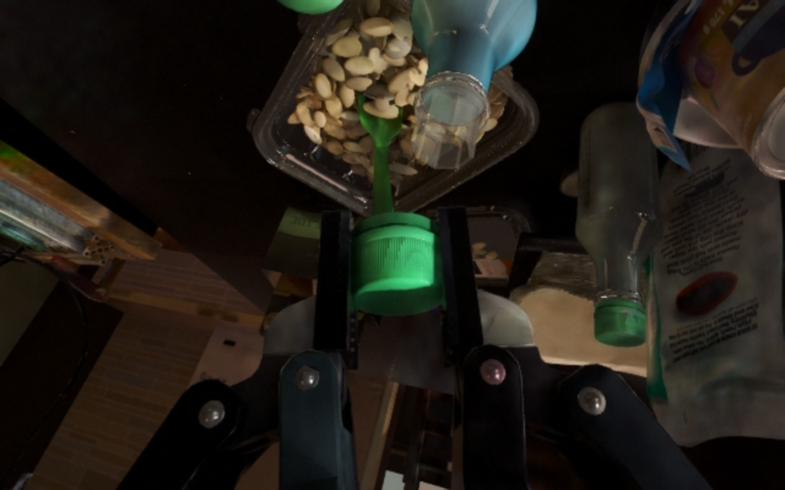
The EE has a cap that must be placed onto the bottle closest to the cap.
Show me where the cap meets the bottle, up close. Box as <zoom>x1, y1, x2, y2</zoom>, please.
<zoom>280, 40, 570, 330</zoom>
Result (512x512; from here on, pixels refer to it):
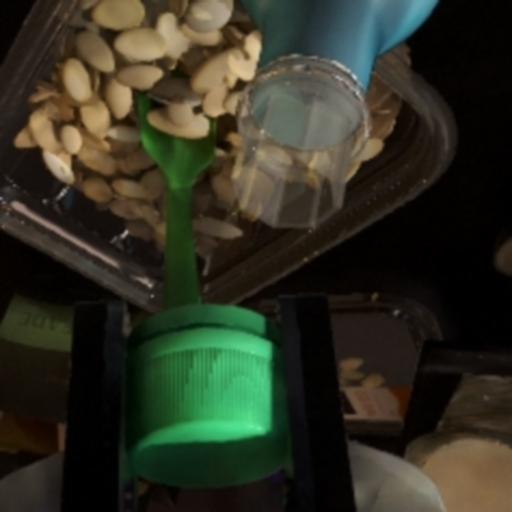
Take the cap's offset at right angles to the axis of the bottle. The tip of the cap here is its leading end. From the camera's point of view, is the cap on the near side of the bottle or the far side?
The near side.
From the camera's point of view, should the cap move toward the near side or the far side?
Toward the far side.
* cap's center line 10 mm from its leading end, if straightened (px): (189, 404)
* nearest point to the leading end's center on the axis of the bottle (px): (245, 366)
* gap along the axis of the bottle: 36.5 mm
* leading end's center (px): (204, 347)
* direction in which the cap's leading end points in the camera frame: [-0.03, -0.87, 0.49]
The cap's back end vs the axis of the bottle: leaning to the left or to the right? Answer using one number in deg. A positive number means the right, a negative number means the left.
+15
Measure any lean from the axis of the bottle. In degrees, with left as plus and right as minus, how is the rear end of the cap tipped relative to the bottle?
-15°
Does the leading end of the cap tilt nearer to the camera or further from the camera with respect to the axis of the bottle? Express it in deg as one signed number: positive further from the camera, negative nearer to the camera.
+3
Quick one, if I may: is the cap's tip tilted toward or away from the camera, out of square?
Away
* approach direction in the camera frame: [0.23, -0.86, 0.45]
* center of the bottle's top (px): (285, 193)
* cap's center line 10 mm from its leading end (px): (206, 405)
